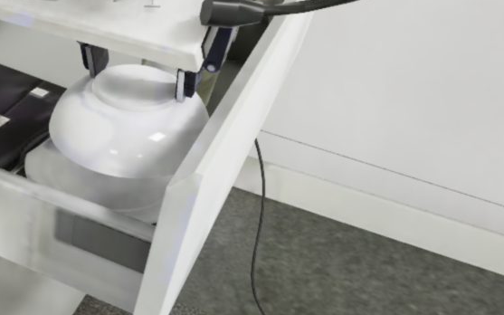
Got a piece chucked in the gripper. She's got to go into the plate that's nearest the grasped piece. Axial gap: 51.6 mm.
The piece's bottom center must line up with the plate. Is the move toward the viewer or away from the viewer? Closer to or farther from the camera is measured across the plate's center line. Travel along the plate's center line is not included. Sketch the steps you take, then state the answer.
Bottom at (129, 128), plate at (113, 164)
Gap along the axis ≈ 51.6 mm
Pushed straight in, it lands at (121, 178)
Its miss has a component of 13.3 px toward the viewer
Scale that way ≈ 0.65 px/mm
Offset = 13.3 / 0.65 = 20.5 mm
=> away
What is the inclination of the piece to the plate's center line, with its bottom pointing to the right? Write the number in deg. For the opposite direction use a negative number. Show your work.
Bottom at (129, 128)
30 mm back along its center line: (134, 95)
If it were straight, that would be at (135, 95)
The difference has a component of 0.5 px to the left
At about 1.28 px/mm, that's 0.5 / 1.28 = 0.4 mm
Its upper end leans asin(0.4 / 30) = 1° that way, so its bottom points to the right
=> 1
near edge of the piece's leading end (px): (122, 177)
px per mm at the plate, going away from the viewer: 0.6
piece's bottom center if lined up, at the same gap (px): (121, 114)
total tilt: 1°
